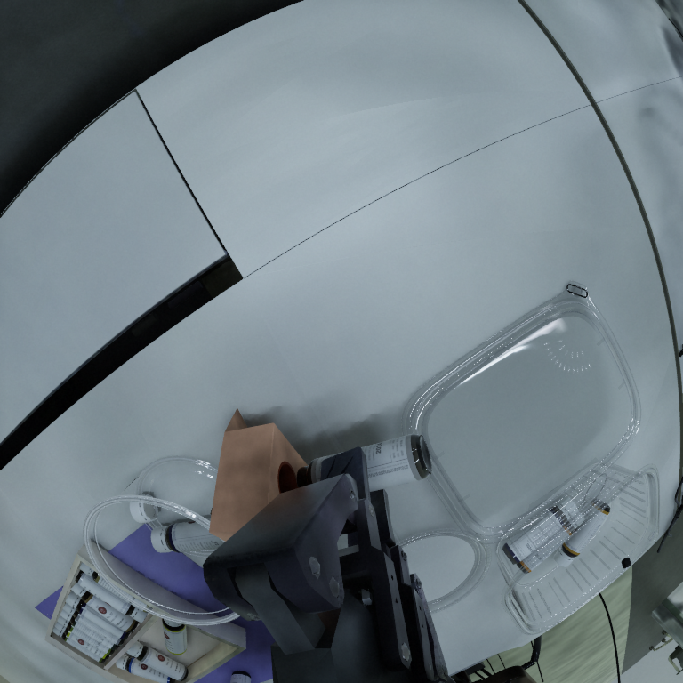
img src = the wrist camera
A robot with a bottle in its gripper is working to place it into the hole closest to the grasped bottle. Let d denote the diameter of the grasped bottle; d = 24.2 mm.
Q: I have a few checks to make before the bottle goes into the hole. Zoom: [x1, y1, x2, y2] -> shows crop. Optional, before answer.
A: [270, 350, 480, 560]
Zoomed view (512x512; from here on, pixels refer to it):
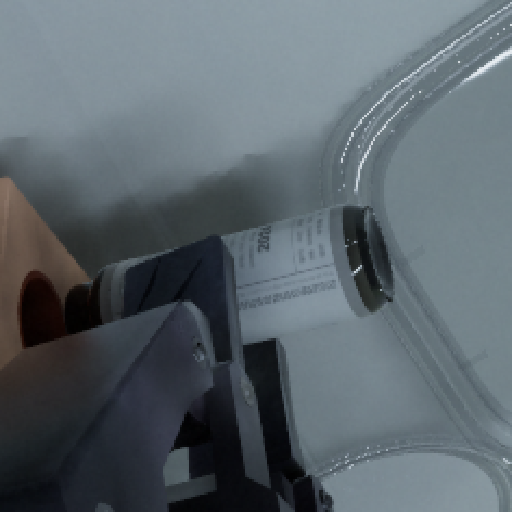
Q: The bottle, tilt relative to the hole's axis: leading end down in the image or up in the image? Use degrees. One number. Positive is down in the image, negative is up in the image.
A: 1.8
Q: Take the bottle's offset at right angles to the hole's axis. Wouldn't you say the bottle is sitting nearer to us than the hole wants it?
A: No
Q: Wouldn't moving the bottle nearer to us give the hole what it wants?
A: Yes
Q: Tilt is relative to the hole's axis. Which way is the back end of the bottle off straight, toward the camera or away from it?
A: Toward the camera, by 10.8°.
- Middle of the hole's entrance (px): [45, 331]
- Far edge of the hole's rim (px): [65, 328]
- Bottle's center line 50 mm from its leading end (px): [289, 277]
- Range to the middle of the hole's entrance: 19.4 cm
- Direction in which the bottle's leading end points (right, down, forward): [-0.89, 0.34, 0.31]
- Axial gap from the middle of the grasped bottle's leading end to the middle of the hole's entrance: 5 mm
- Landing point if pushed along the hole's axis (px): [66, 324]
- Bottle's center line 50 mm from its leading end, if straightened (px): [299, 282]
